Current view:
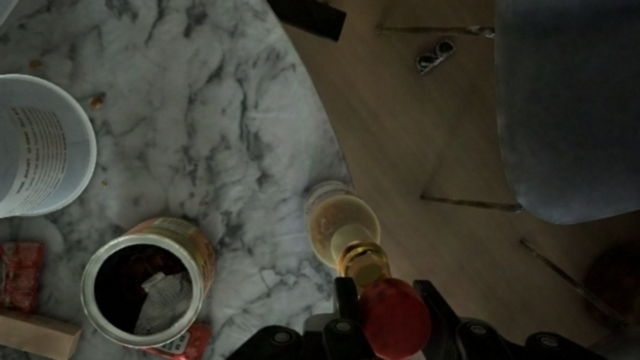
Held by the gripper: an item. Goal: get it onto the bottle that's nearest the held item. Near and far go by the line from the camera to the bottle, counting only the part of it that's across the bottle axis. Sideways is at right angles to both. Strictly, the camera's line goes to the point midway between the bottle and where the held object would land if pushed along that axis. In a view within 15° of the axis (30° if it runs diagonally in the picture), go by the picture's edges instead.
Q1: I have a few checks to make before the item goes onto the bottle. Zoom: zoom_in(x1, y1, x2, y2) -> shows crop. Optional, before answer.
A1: zoom_in(310, 220, 440, 350)
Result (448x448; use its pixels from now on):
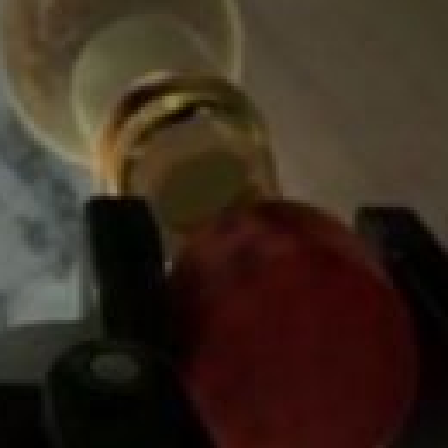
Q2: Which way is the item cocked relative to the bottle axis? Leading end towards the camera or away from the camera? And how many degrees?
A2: Towards, 1 degree
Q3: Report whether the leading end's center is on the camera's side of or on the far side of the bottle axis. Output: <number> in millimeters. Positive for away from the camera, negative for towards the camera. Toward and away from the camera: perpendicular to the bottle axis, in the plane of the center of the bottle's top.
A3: -2
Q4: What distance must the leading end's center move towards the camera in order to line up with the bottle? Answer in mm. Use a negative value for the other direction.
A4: -2
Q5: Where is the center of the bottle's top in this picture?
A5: [214, 208]
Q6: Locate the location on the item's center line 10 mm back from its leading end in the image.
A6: [295, 353]
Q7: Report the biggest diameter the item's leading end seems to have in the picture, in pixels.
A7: 224 px
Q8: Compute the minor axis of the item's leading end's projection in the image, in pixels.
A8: 210 px
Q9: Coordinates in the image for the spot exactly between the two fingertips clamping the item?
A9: [242, 276]
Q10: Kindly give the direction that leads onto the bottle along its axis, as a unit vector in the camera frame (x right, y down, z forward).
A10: [-0.08, -0.12, 0.99]
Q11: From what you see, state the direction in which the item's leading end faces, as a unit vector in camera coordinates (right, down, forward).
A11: [-0.07, -0.14, 0.99]
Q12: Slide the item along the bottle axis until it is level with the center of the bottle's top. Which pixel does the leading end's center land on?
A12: [207, 197]
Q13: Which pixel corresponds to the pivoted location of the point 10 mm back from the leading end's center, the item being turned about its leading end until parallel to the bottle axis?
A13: [296, 351]
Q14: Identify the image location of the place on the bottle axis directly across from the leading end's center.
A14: [278, 320]
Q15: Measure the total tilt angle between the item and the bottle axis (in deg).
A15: 1 degree
